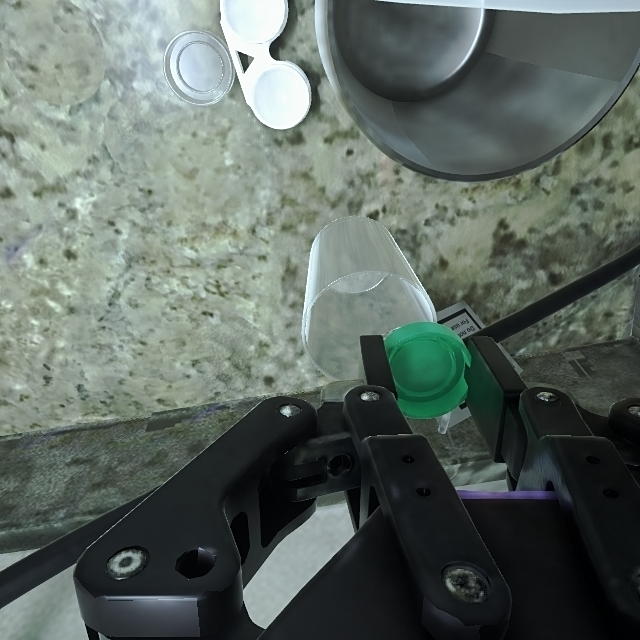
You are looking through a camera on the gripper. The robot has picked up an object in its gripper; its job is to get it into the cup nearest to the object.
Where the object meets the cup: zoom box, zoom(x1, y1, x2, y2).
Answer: zoom(260, 180, 600, 520)
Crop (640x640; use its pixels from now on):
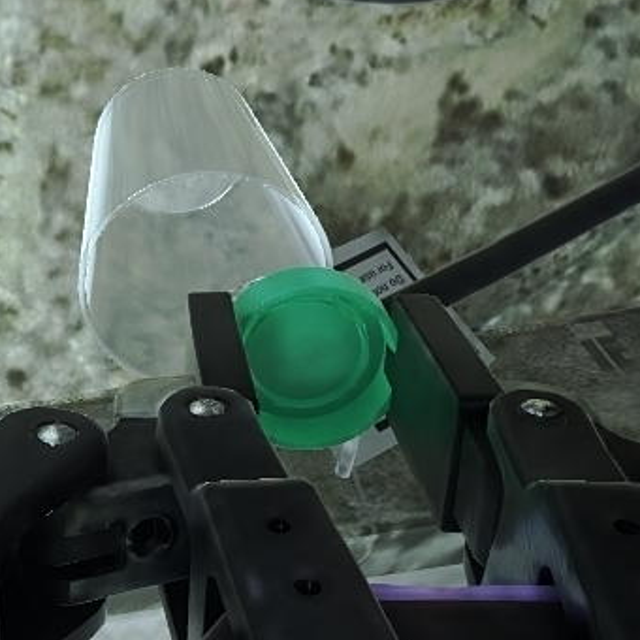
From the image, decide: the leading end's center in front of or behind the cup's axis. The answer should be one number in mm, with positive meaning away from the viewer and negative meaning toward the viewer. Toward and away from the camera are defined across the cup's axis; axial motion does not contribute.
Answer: -5.2
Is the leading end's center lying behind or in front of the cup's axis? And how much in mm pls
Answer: 5.2 mm in front
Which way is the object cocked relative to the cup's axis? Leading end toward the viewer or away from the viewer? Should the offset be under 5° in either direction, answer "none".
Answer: away
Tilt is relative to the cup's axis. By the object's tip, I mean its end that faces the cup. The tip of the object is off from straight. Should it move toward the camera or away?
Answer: toward
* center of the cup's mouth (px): (206, 286)
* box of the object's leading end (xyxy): [215, 264, 390, 421]
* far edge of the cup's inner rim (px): (234, 380)
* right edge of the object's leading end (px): (389, 323)
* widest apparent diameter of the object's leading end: 177 px
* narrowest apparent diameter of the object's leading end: 155 px
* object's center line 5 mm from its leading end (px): (307, 359)
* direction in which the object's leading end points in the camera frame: [0.02, -0.37, 0.93]
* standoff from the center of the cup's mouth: 35.6 mm
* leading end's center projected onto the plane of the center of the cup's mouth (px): (268, 246)
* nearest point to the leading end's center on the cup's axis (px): (228, 390)
